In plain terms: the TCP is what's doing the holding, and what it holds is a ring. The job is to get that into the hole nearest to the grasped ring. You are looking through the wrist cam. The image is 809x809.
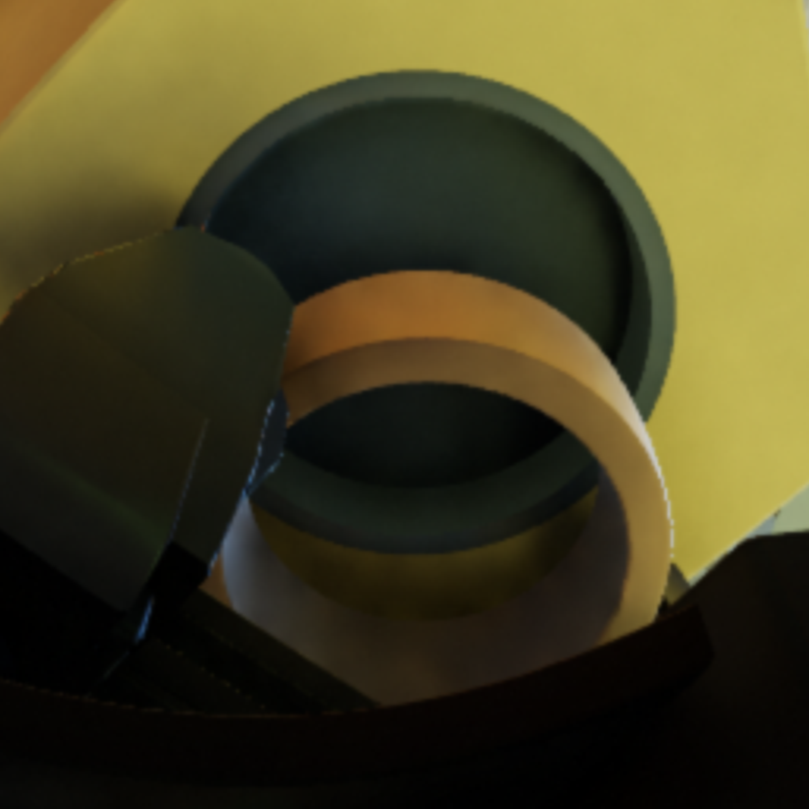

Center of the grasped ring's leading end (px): [422, 476]
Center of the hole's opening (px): [417, 331]
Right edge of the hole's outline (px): [651, 318]
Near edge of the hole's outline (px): [405, 97]
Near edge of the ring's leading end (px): [410, 268]
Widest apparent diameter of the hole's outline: 469 px
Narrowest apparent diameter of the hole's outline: 436 px
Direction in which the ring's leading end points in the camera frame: [-0.03, -0.35, 0.94]
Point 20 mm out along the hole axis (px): [423, 433]
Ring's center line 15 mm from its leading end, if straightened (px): [427, 566]
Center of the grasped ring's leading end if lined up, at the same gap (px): [418, 341]
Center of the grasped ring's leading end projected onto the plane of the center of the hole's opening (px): [421, 465]
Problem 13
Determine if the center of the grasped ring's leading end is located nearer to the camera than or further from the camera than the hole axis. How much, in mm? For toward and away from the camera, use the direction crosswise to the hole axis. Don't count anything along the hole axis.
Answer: Further, 13.4 mm
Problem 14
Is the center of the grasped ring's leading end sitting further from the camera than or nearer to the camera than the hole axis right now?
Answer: Further
